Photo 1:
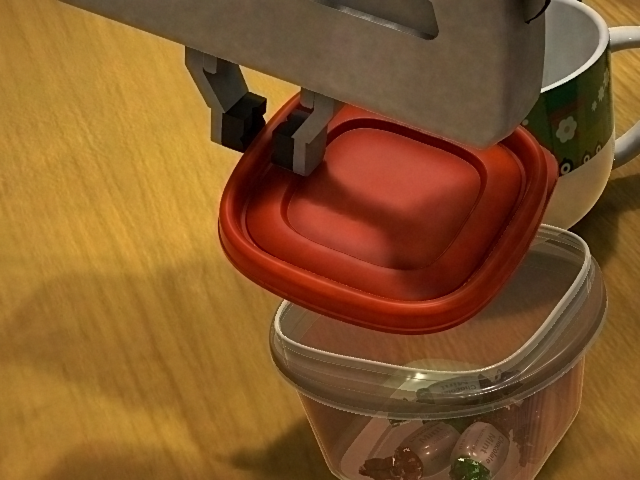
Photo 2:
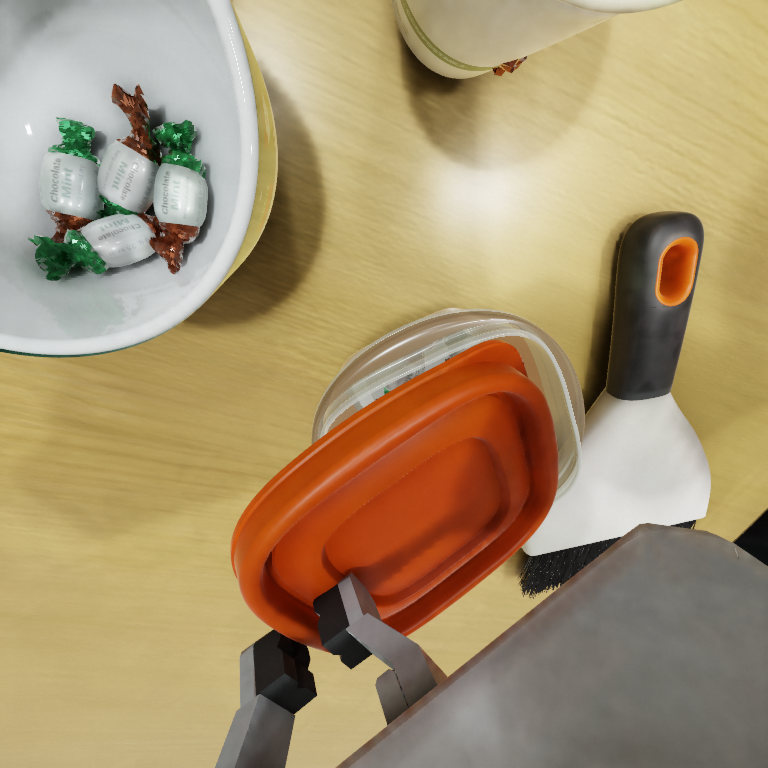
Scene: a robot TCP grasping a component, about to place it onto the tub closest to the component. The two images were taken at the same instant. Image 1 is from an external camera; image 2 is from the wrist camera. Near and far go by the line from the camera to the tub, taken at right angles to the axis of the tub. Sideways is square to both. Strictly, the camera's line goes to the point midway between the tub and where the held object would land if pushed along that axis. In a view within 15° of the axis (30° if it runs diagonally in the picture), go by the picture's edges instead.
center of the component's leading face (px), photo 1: (391, 204)
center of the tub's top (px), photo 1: (432, 285)
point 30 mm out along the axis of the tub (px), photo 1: (422, 217)
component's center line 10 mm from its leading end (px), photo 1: (391, 186)
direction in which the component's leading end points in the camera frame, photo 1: [0.03, 0.66, 0.75]
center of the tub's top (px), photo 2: (461, 463)
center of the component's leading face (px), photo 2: (419, 507)
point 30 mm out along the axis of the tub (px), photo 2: (487, 516)
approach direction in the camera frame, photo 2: [-0.13, -0.45, 0.88]
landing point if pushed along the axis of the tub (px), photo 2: (407, 463)
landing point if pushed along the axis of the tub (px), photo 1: (400, 260)
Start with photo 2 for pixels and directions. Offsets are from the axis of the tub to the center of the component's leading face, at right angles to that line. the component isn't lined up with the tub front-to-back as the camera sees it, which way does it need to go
back, away from the camera
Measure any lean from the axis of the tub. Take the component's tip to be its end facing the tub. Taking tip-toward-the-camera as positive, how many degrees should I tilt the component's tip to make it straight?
-11 degrees
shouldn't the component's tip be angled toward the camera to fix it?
no
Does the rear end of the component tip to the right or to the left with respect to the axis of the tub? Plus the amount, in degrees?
16 degrees right
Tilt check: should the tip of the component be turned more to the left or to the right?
right
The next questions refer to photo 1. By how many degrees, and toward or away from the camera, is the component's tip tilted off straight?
18 degrees, away from the camera.
